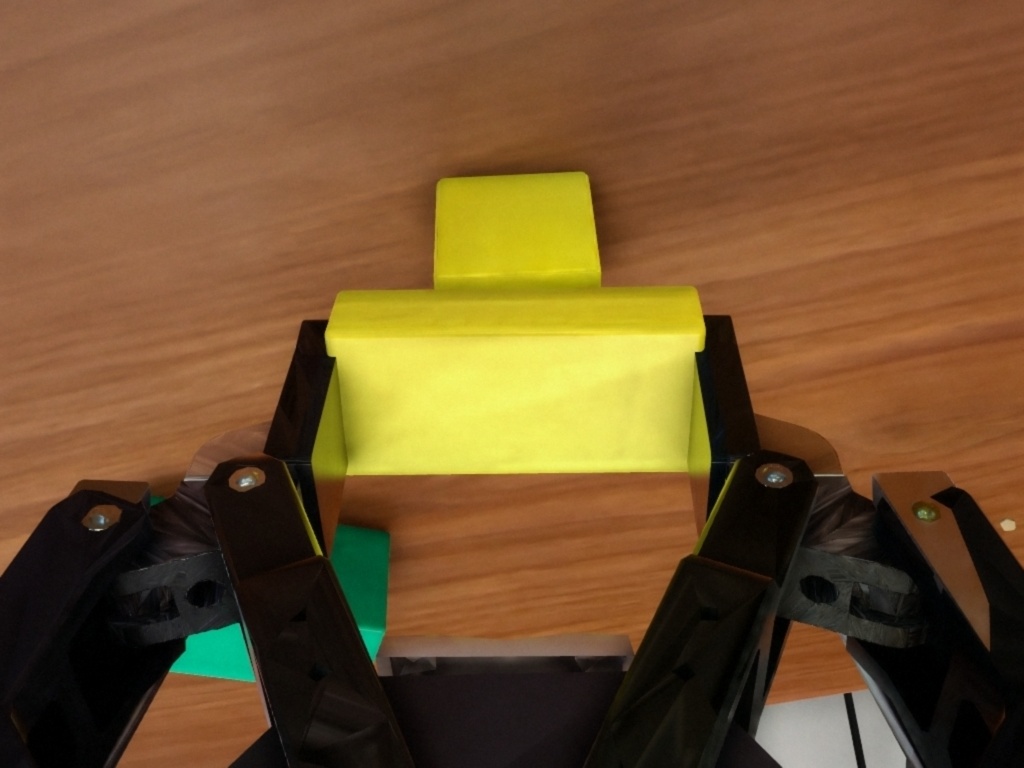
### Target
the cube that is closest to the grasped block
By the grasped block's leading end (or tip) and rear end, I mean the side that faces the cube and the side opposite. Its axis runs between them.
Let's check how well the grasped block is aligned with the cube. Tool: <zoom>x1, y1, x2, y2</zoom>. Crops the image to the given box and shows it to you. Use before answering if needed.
<zoom>220, 60, 810, 650</zoom>
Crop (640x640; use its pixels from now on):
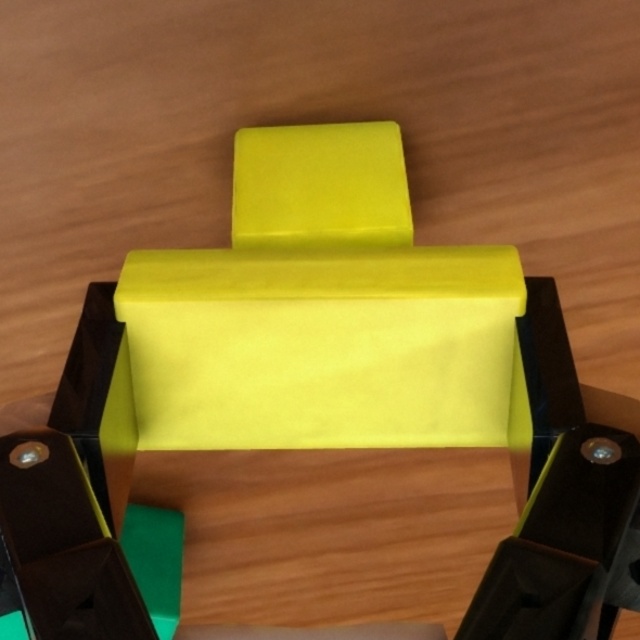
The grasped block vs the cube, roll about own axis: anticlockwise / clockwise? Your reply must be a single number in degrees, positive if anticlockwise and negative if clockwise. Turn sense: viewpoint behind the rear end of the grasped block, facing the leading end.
-1
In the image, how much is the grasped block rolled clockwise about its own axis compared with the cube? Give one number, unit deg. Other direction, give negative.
1
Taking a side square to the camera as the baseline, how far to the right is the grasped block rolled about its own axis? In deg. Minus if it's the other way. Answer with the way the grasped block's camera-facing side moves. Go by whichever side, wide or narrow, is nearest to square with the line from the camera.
-3
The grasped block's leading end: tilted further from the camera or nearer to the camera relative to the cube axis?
Further
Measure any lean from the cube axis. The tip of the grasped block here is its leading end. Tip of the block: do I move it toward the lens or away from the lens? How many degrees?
Toward the lens, 11°
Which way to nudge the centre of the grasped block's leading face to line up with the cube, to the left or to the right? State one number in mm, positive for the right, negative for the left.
0
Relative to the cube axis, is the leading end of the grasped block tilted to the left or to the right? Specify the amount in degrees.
3 deg right
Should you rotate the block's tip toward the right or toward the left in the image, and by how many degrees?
Toward the left, 3°
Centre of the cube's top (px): [322, 299]
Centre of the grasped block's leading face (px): [323, 324]
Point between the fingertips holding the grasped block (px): [323, 313]
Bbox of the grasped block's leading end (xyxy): [126, 241, 517, 399]
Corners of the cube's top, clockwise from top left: [225, 234], [414, 224], [410, 359], [239, 367]
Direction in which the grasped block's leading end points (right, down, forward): [0.02, -0.54, 0.84]
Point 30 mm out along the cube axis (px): [330, 435]
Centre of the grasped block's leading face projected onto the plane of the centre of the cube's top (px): [321, 300]
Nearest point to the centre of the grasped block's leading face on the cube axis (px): [324, 323]
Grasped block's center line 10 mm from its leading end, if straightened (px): [325, 368]
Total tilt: 12 deg
